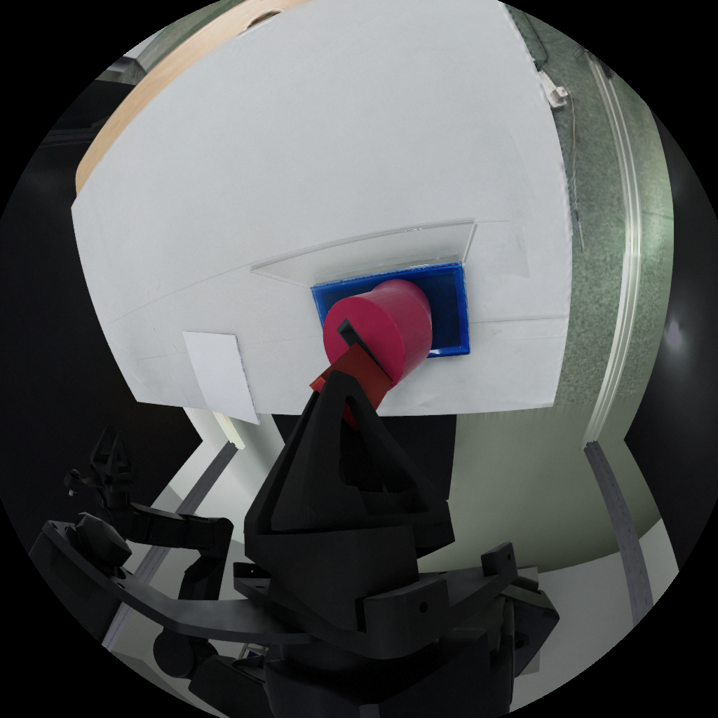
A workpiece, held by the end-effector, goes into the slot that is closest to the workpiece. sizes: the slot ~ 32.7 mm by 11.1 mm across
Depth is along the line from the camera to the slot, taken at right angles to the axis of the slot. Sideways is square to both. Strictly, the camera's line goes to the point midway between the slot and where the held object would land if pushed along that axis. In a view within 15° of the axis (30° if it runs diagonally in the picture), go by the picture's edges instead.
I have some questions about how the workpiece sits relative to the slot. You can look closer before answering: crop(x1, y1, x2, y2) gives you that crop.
crop(350, 300, 480, 430)
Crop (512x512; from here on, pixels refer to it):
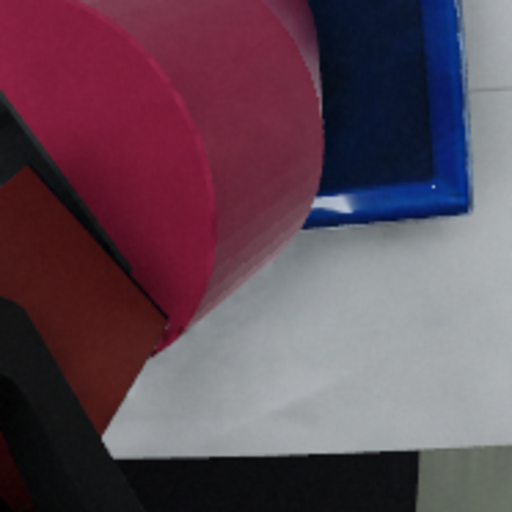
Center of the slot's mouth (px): [35, 189]
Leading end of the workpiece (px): [79, 258]
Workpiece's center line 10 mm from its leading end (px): [55, 288]
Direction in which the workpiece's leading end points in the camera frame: [0.39, -0.42, 0.82]
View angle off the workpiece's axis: 34°
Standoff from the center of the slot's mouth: 6.7 mm

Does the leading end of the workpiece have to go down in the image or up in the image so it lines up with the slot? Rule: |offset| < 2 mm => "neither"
Up

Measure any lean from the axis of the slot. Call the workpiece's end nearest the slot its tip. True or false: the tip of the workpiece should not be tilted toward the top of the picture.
True

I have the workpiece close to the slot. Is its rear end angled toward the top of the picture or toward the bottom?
Bottom

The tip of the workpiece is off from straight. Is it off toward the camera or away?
away

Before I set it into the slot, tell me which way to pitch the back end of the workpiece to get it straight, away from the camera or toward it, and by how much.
Away from the camera by 11°

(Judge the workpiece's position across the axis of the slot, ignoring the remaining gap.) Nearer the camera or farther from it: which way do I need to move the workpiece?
Farther from it.

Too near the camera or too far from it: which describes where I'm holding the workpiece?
Too near the camera.
